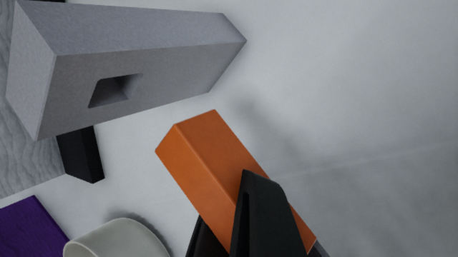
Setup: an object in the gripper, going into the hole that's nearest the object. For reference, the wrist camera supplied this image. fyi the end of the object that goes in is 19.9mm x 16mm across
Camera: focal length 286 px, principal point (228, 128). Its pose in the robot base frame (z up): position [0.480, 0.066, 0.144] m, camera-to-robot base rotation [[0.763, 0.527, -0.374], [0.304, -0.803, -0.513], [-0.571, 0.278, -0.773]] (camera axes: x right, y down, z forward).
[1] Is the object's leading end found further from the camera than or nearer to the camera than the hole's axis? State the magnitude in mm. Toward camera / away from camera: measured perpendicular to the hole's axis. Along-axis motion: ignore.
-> 16 mm nearer
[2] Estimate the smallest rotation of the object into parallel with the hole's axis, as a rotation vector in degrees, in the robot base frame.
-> [0, 0, 1]
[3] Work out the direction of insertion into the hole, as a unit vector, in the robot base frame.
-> [-0.95, 0.33, 0.00]
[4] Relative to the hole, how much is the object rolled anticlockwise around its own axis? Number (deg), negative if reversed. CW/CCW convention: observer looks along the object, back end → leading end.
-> 1
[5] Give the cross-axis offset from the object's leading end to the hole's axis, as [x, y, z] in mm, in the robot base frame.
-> [-6.4, -18.4, -2.4]
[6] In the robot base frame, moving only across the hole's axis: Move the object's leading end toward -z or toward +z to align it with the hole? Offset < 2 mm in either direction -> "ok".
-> -z
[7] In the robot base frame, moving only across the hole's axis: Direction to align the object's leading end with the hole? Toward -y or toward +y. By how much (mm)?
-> 18 mm -y
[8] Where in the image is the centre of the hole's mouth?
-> (116, 90)
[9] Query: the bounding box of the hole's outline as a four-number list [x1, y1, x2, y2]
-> [86, 72, 144, 109]
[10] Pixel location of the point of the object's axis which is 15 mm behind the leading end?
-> (211, 164)
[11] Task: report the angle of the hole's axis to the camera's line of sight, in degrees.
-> 61
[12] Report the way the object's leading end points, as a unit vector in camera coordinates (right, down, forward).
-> [-0.61, -0.77, 0.17]
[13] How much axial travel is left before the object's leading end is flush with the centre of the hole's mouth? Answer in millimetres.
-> 34 mm
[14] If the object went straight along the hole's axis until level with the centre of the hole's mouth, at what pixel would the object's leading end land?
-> (126, 54)
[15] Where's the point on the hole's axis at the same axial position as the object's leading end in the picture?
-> (166, 156)
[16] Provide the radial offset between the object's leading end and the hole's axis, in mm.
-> 20
